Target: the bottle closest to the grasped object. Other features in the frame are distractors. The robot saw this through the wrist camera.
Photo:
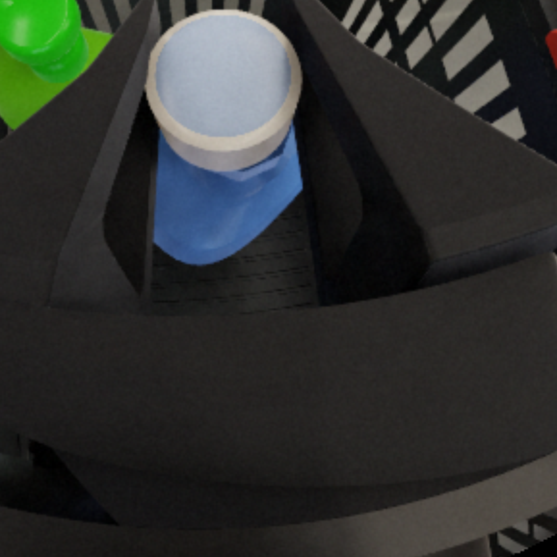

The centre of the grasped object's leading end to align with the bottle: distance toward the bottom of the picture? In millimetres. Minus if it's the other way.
2.1

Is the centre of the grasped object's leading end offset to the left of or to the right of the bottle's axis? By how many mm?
Left, 3.6 mm

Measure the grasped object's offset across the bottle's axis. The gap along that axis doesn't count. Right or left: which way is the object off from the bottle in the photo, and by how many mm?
Left, 3.6 mm

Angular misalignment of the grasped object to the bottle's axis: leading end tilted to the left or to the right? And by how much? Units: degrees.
Right, 1°

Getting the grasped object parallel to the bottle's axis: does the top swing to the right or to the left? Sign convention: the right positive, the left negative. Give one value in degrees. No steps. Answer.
1

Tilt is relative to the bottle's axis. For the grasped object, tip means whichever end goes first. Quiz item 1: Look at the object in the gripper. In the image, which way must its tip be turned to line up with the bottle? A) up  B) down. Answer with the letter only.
A

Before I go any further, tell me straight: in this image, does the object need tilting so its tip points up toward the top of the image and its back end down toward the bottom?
Yes

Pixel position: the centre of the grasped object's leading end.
(225, 108)

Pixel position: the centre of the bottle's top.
(241, 119)

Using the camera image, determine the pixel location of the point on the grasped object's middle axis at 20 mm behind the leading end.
(223, 76)

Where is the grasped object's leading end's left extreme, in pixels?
(158, 108)

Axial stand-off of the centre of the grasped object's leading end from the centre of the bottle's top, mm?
Hard to tell from nearly end-on: about 0 to 9 mm. A side view would settle it.

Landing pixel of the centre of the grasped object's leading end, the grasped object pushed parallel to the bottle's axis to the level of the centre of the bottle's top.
(224, 111)
